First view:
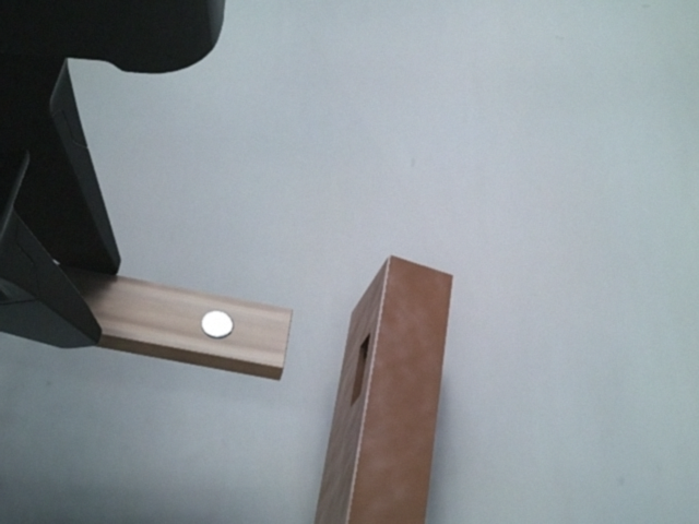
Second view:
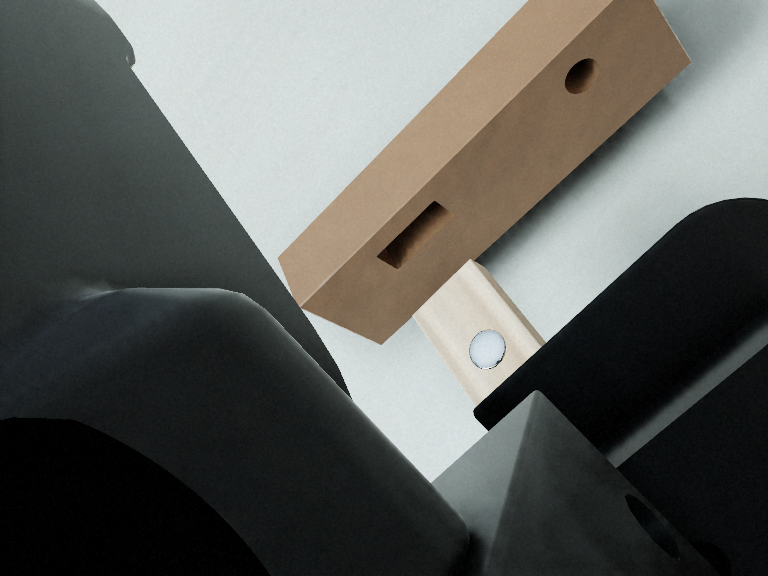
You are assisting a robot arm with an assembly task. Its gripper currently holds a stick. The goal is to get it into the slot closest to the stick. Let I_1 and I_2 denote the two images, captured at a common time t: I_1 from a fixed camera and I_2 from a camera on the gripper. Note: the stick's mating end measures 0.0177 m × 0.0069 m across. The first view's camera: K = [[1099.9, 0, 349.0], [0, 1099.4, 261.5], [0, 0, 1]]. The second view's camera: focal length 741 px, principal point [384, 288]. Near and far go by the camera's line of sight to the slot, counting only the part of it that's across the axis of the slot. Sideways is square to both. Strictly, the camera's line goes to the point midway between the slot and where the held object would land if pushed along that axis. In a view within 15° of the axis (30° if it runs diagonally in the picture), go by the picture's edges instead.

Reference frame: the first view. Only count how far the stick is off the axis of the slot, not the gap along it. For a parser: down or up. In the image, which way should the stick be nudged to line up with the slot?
down
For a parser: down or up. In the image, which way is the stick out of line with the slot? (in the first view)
up
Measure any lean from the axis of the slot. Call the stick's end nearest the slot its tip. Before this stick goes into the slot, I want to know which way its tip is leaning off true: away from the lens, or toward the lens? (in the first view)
Toward the lens
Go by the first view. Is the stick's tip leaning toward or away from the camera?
It's leaning toward the camera.
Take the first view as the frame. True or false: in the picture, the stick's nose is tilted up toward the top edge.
True
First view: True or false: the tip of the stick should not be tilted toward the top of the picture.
True
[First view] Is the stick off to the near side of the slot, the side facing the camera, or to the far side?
near
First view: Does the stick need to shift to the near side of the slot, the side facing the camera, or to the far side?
far
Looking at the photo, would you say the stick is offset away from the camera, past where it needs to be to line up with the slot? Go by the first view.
No
